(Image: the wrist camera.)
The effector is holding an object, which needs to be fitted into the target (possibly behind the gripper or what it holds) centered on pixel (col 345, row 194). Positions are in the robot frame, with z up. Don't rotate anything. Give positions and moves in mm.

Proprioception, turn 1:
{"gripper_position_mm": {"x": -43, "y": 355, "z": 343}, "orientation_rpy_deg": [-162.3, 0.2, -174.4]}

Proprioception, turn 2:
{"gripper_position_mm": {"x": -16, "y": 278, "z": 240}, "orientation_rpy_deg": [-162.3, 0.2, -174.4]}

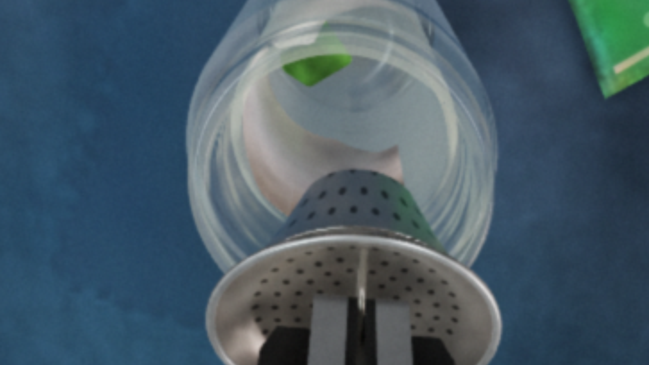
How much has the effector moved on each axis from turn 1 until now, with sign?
{"x": 27, "y": -77, "z": -103}
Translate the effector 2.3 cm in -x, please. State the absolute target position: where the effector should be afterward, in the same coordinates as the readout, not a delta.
{"x": -39, "y": 278, "z": 240}
